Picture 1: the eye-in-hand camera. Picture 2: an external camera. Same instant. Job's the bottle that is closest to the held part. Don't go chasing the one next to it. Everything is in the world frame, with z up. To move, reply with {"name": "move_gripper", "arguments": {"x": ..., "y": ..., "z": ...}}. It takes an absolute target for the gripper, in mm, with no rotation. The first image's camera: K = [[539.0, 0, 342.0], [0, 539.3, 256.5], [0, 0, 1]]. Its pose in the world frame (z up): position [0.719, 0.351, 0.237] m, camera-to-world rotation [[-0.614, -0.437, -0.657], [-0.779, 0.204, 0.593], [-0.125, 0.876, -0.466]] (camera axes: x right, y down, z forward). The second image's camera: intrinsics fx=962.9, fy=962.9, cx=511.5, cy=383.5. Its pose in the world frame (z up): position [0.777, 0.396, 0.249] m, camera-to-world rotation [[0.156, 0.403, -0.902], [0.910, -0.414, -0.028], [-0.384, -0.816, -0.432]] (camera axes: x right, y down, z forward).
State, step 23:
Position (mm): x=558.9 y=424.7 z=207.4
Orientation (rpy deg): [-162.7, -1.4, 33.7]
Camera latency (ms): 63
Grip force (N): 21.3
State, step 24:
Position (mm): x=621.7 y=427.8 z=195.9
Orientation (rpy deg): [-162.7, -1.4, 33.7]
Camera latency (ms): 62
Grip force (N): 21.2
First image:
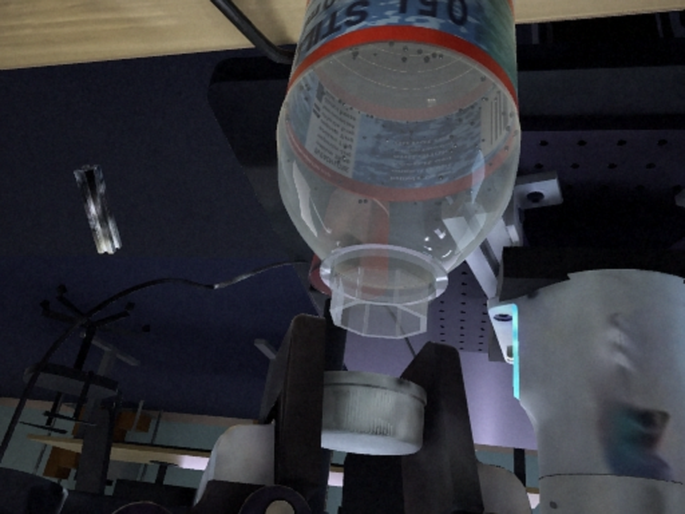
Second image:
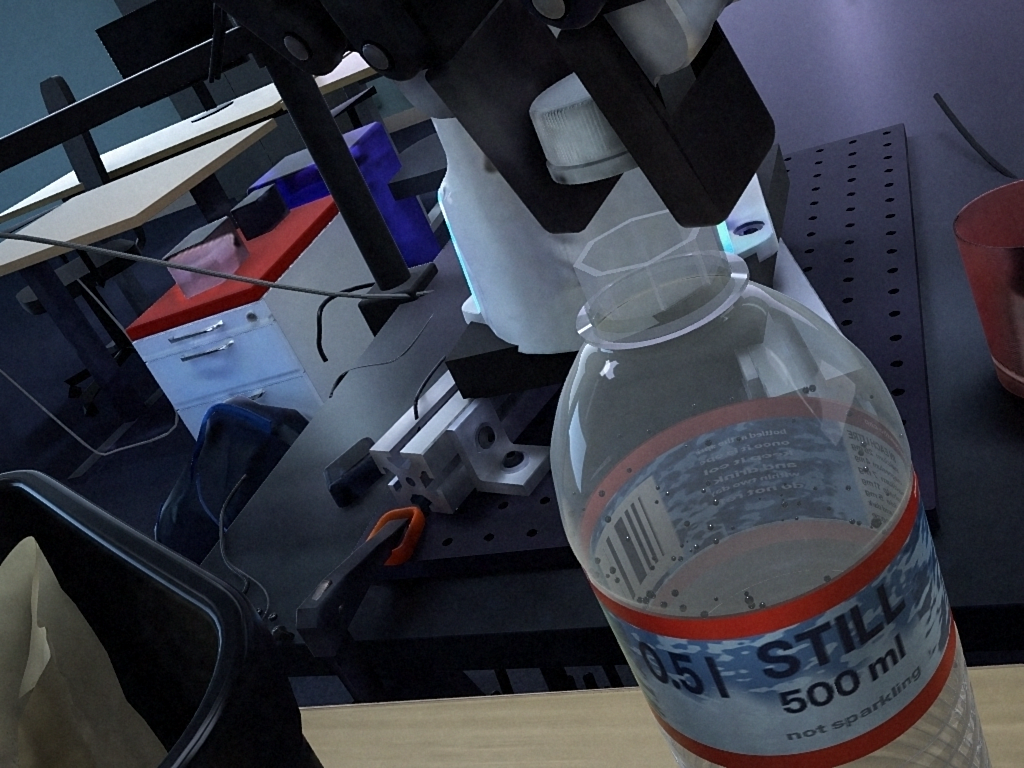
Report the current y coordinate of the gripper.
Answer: 427.8 mm
